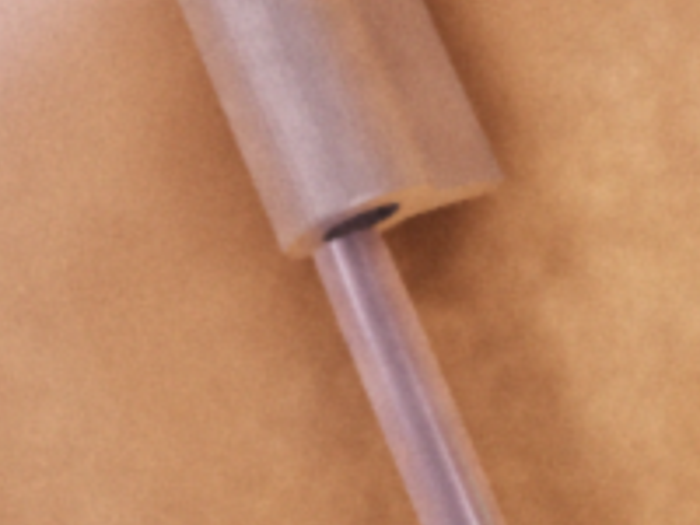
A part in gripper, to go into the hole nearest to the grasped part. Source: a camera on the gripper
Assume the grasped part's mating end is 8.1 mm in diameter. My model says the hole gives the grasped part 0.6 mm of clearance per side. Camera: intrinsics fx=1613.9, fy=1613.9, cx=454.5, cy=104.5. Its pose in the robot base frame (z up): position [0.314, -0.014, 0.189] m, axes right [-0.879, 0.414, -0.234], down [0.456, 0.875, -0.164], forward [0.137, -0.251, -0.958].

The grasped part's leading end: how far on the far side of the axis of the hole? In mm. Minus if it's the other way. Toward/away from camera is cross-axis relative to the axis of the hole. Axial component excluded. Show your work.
Leading end at (345, 242), hole at (361, 222)
Gap along the axis ≈ 1.3 mm
Pushed straight in, it lands at (341, 232)
Its miss has a component of 0.7 px further from the camera
Scale that way ≈ 1.9 px/mm
Offset = 0.7 / 1.9 = 0.4 mm
Final answer: 0.4
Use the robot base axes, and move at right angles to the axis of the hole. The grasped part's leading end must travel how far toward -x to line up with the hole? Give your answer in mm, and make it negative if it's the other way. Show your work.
Move to the right ≈ 2.5 mm, along [-0.97, 0.01, -0.23]
Move further from the camera ≈ -0.4 mm, along [0.23, 0.00, -0.97]
x: 2.5 × -0.97 + -0.4 × 0.23 = -2.5 mm
Final answer: 2.5
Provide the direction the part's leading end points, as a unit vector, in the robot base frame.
[-0.02, -1.00, 0.00]
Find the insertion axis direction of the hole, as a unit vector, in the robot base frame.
[-0.01, -1.00, 0.00]
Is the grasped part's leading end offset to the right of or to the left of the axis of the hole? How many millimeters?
2.5 mm left
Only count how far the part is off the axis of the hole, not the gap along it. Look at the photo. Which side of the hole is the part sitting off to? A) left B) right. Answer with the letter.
A
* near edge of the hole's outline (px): (358, 213)
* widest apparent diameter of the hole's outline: 86 px
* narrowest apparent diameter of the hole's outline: 18 px
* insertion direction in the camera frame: [-0.40, -0.88, 0.25]
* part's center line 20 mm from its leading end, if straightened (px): (418, 413)
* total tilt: 0 deg
